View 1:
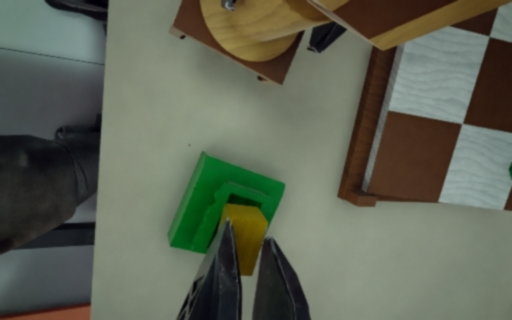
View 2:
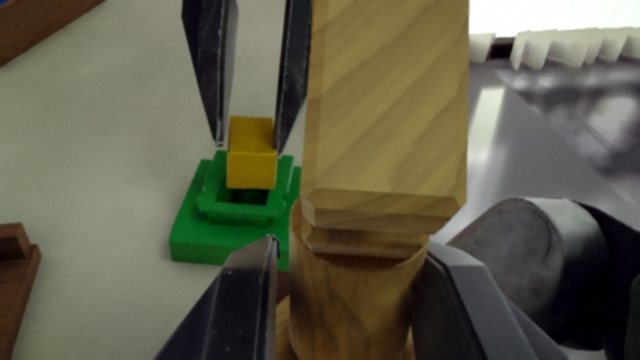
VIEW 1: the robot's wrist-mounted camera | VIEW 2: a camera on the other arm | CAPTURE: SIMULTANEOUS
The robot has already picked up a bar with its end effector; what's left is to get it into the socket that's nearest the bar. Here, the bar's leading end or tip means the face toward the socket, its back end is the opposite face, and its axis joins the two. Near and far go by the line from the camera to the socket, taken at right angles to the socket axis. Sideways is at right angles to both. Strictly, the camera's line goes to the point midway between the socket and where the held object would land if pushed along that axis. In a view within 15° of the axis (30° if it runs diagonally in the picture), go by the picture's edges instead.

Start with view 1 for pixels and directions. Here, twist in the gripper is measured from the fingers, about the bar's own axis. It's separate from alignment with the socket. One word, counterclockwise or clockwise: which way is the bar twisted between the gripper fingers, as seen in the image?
counterclockwise

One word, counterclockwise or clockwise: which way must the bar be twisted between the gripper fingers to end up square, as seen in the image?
clockwise

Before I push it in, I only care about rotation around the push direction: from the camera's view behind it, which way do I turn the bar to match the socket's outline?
Clockwise

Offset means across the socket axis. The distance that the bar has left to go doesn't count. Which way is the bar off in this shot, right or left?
It's off to the left.

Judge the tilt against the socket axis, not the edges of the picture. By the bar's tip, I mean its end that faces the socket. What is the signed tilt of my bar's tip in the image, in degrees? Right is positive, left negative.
6°

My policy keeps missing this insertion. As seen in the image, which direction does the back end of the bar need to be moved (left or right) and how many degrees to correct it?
Right, 6 degrees
